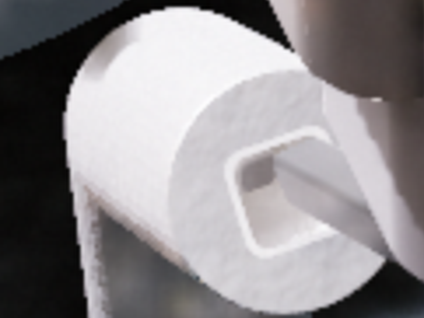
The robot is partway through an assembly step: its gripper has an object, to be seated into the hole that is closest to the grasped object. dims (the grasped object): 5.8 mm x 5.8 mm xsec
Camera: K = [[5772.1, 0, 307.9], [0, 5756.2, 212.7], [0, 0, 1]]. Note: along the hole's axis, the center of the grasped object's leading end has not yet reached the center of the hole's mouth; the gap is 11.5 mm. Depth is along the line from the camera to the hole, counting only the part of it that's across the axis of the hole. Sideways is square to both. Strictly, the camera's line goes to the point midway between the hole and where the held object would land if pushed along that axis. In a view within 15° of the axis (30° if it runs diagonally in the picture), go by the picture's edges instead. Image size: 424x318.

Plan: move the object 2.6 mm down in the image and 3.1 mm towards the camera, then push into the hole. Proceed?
Not yet. That move goes the wrong way. Twist the object 5 deg clockwise, as seen from its tail end. Move the object 2.6 mm down in the image and 3.1 mm away from the camera. Then push it straight in.
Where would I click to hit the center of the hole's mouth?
(288,192)
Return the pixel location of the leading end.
(304,171)
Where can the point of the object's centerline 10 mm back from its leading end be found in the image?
(327,183)
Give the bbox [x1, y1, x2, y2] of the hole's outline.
[228, 130, 348, 253]
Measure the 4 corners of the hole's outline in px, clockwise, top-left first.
(228,162), (319,130), (348,221), (257,253)
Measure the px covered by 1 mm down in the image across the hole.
9.9
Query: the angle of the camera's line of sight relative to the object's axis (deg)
15 deg
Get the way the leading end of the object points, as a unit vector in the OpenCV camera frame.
[-0.23, -0.13, 0.97]
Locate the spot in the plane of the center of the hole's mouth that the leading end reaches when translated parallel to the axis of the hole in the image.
(277,154)
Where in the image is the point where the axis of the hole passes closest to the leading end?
(315,209)
